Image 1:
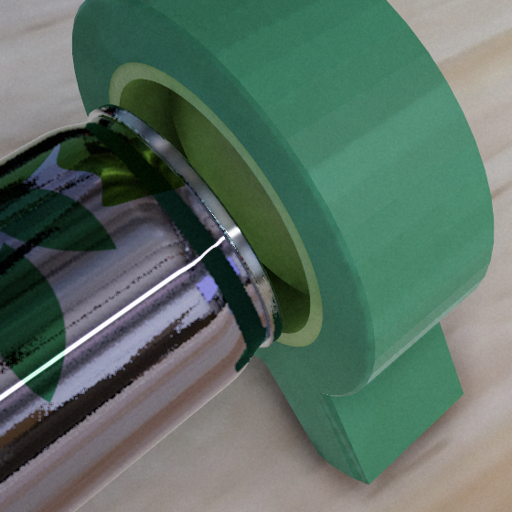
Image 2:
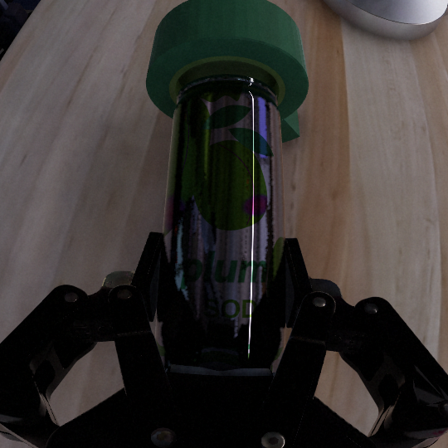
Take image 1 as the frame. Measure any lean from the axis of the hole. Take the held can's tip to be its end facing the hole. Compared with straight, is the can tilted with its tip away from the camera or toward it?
It's tilted with its tip toward the camera.

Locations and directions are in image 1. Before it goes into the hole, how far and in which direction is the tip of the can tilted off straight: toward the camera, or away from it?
3° toward the camera

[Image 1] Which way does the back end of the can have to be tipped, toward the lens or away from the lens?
Toward the lens

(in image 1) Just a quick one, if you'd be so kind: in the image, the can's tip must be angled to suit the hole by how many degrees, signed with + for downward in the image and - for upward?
+2°

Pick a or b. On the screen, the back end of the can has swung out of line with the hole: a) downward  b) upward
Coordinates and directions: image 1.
a
